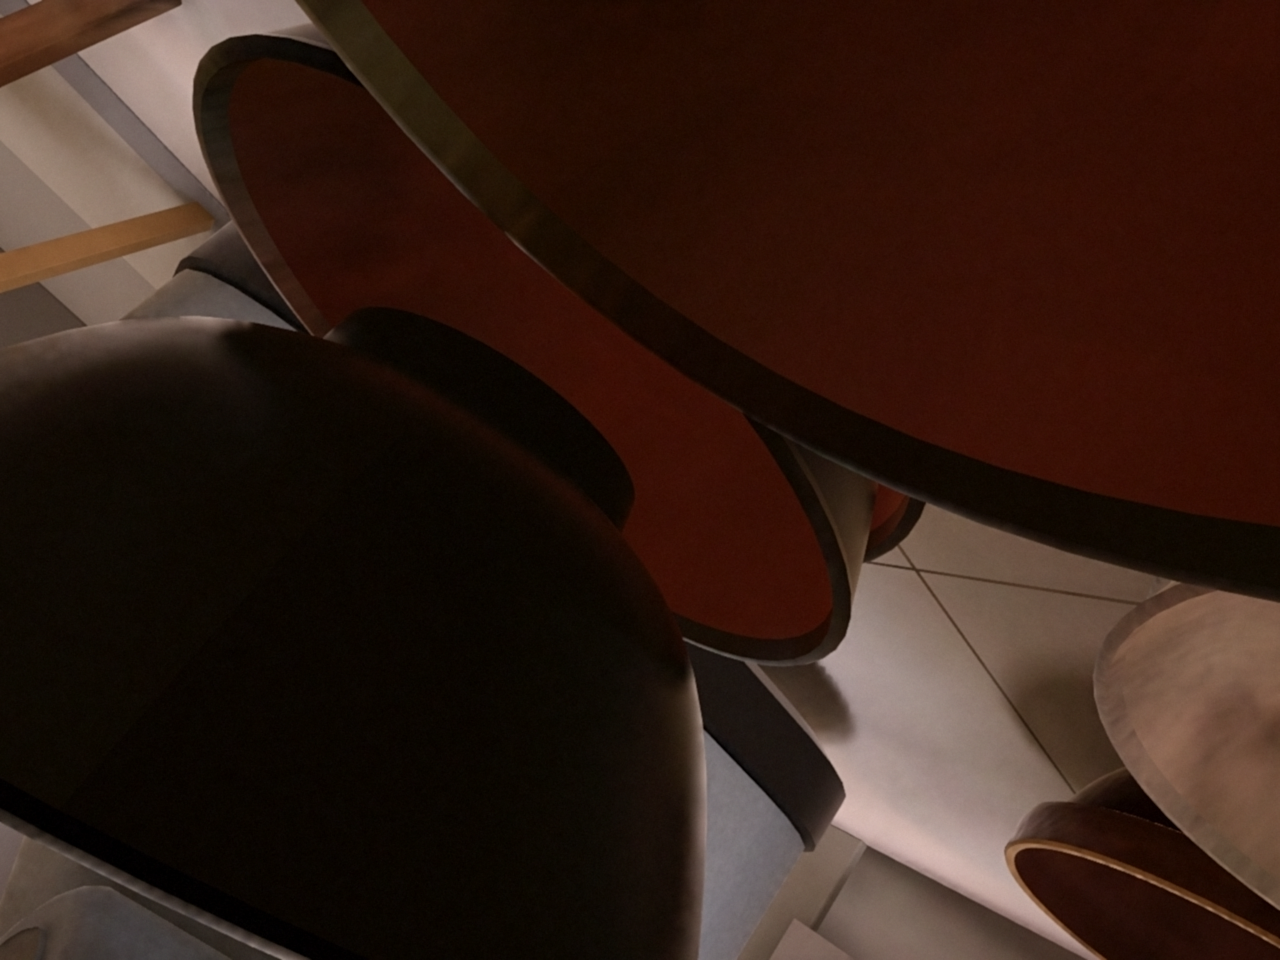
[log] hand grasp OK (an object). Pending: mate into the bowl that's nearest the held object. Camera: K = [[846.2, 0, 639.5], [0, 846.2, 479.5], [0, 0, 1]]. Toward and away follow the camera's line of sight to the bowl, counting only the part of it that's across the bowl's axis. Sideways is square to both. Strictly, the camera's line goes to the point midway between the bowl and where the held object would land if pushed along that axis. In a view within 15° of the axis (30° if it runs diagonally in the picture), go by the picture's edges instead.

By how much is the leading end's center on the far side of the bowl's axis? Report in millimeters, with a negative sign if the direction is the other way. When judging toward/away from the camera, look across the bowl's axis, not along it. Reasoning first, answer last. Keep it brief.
Leading end at (488, 423), bowl at (506, 419)
Gap along the axis ≈ 4.4 mm
Pushed straight in, it lands at (507, 404)
Its miss has a component of 12.1 px to the near side
Scale that way ≈ 1.99 px/mm
Offset = 12.1 / 1.99 = 6.1 mm
So: -6.1
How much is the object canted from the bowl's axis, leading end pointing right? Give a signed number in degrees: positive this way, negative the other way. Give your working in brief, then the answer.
Leading end at (488, 423)
50 mm back along its center line: (284, 728)
If it were straight, that would be at (231, 690)
The difference has a component of 64.5 px right
At about 7.87 px/mm, that's 64.5 / 7.87 = 8.2 mm
Its rear end leans asin(8.2 / 50) = 9° that way, so its leading end points left
So: -9
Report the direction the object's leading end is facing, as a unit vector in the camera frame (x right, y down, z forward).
[0.45, -0.81, 0.38]
